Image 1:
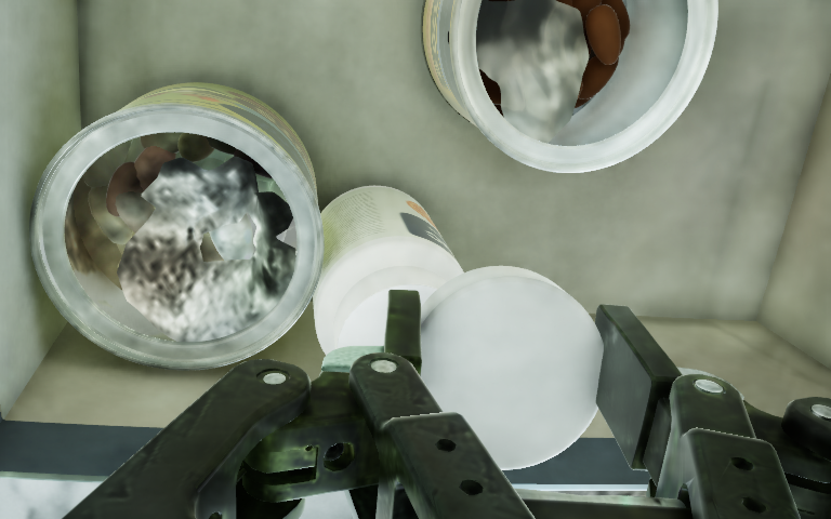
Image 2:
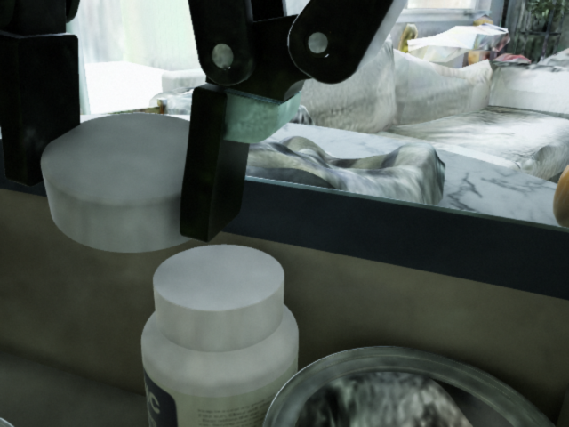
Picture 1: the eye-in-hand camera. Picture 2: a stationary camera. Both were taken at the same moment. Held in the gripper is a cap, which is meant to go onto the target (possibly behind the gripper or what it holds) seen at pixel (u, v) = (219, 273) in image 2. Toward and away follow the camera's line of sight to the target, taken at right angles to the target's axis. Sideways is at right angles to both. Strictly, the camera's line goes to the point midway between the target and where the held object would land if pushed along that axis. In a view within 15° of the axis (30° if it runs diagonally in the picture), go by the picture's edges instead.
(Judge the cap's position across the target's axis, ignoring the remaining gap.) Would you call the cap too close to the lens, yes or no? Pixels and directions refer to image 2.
Yes
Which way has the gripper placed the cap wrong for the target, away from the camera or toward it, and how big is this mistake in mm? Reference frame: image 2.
Toward the camera, 1.7 mm.
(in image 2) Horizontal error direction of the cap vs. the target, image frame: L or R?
L
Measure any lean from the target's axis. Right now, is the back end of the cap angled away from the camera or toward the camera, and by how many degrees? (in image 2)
Toward the camera, 14 degrees
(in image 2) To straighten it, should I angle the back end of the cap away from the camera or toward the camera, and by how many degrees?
Away from the camera, 14 degrees
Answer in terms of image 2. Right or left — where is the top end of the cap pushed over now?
It is pushed over to the right.
